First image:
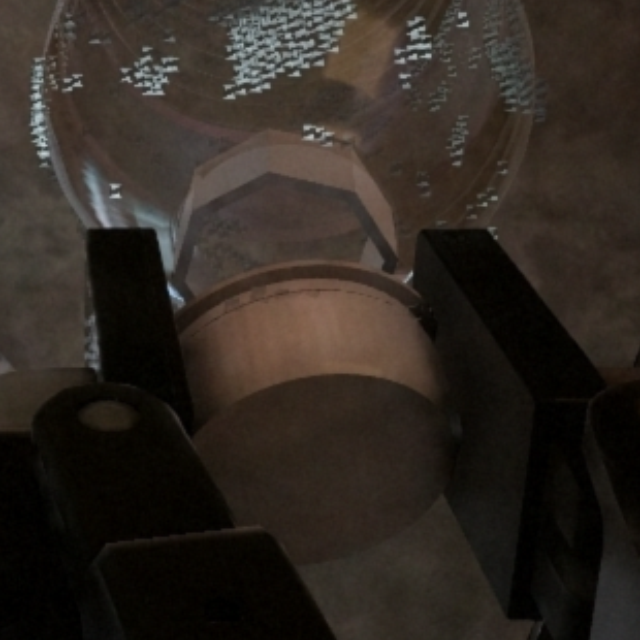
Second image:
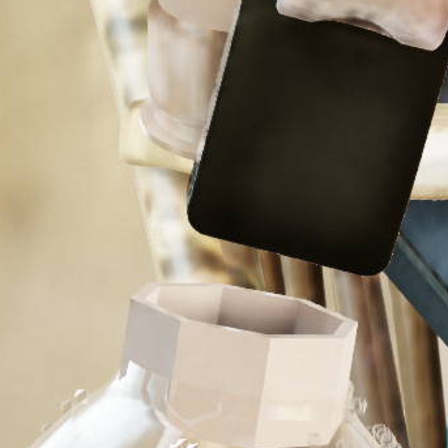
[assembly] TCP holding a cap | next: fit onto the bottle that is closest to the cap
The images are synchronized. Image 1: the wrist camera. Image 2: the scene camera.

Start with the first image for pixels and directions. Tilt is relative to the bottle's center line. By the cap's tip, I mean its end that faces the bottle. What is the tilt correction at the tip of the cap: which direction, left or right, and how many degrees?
Right, 11°
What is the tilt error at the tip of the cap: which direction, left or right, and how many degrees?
Left, 11°
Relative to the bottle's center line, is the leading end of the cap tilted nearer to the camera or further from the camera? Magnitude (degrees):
12° nearer
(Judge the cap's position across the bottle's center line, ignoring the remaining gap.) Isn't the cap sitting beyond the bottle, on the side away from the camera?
No
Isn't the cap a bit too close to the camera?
Yes
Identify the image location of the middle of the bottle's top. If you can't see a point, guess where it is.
(282, 271)
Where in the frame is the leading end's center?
(288, 370)
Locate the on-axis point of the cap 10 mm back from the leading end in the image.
(311, 445)
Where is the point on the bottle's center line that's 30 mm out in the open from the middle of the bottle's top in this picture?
(286, 429)
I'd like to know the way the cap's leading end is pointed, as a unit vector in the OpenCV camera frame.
[-0.06, -0.62, 0.79]
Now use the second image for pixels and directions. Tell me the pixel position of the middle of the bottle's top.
(244, 309)
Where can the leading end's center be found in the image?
(282, 117)
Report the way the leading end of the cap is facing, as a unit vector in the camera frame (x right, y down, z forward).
[0.08, 0.94, 0.34]
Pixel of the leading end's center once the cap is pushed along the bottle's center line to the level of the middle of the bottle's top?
(252, 311)
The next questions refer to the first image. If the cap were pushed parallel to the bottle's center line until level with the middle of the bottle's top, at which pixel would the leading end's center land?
(285, 264)
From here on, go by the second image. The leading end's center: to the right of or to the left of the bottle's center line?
Right
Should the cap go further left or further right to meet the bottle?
left
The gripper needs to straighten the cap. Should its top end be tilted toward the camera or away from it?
away
